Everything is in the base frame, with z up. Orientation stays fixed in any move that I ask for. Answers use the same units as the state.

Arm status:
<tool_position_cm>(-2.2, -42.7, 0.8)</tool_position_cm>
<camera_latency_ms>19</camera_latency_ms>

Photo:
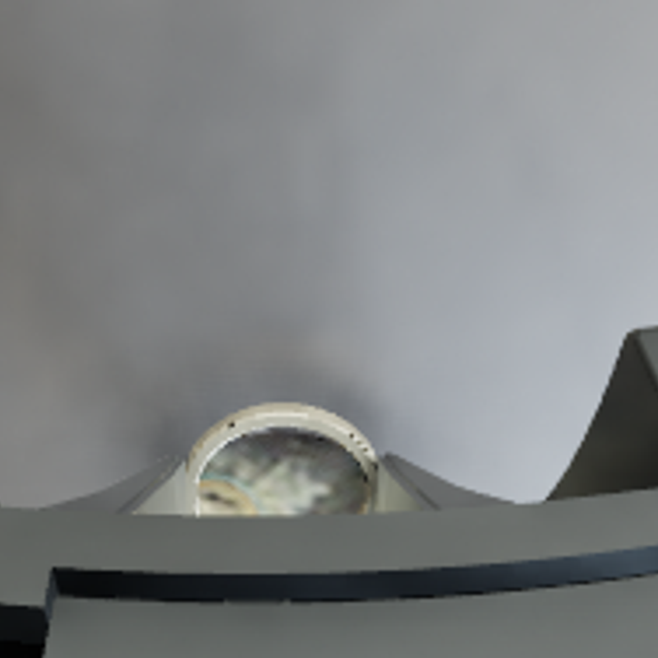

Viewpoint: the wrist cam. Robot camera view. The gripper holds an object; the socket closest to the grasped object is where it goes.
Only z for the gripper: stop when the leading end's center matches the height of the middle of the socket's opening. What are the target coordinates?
(-2.2, -42.7, 0.3)
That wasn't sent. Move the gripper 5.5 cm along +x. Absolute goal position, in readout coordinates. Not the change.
(3.3, -42.7, 0.8)
